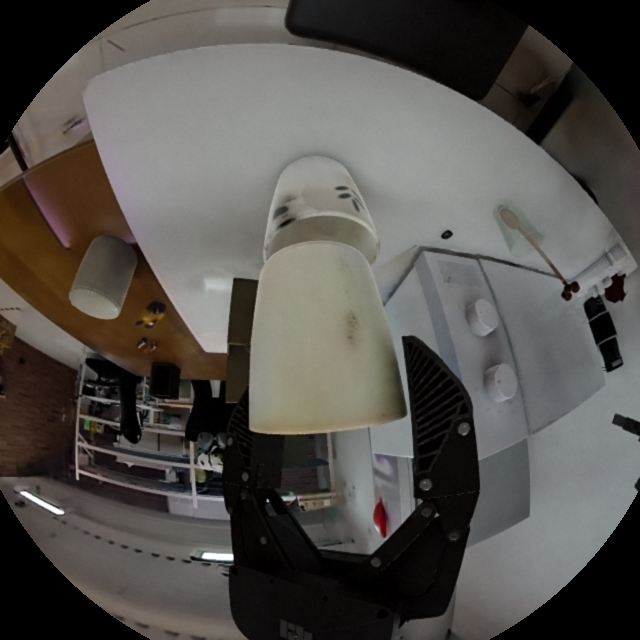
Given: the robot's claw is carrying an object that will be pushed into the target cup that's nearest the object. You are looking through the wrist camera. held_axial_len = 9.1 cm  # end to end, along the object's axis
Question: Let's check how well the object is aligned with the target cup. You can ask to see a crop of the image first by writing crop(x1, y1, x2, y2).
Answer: crop(150, 120, 530, 500)
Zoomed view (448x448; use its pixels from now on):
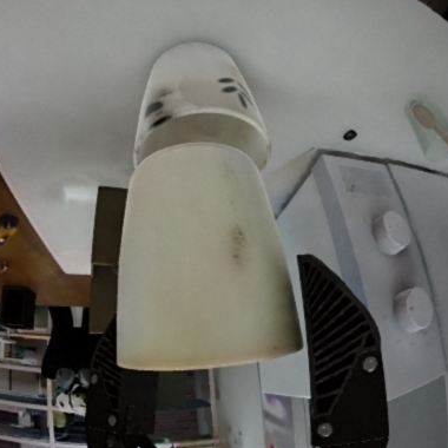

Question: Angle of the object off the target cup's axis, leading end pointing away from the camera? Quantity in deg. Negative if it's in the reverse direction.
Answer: -5.4

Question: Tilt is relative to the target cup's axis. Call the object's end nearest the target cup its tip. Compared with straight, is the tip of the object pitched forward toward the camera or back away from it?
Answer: The tip is pitched forward toward the camera.

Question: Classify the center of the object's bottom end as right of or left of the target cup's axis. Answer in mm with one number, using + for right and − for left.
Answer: -5.8

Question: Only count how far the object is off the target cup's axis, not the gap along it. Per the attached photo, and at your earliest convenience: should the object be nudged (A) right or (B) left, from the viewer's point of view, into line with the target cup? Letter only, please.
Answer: A

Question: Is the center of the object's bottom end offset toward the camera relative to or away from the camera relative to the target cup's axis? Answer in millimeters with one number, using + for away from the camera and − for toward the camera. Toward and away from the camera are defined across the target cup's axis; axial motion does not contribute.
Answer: -8.1

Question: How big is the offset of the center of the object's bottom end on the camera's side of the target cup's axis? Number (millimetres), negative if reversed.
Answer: 8.1

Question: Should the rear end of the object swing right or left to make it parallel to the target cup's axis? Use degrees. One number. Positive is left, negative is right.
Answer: 0.5
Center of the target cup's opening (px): (203, 162)
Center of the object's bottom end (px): (194, 178)
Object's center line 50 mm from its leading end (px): (202, 271)
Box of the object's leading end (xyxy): [132, 139, 255, 205]
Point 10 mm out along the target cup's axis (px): (204, 176)
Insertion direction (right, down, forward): [-0.07, -0.90, 0.43]
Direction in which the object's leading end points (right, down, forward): [-0.09, -0.93, 0.35]
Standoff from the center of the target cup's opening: 17.2 mm
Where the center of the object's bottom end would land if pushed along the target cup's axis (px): (192, 154)
